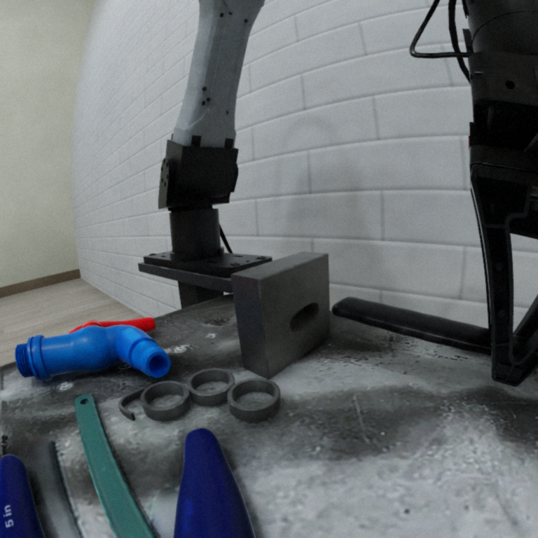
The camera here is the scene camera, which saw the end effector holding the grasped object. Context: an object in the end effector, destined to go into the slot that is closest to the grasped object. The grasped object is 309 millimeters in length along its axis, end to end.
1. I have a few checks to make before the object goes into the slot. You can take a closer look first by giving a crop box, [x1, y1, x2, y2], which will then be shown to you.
[240, 190, 460, 410]
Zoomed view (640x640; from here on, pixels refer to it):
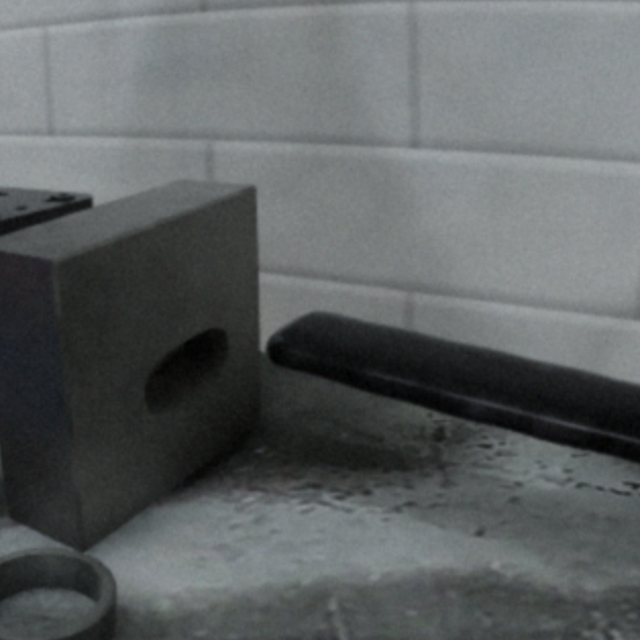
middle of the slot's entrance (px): (189, 369)
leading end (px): (285, 332)
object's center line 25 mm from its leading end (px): (417, 366)
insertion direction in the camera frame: [-0.73, -0.10, 0.67]
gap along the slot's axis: 14.8 mm
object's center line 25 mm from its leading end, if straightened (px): (418, 357)
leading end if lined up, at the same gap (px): (259, 386)
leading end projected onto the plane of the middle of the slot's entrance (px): (215, 318)
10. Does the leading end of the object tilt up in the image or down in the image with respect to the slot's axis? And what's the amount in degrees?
up, 3°
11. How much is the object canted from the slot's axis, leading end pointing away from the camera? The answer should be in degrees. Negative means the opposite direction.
-3
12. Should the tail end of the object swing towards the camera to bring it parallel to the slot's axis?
yes
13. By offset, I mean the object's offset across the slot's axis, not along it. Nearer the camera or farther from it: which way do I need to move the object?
Nearer the camera.
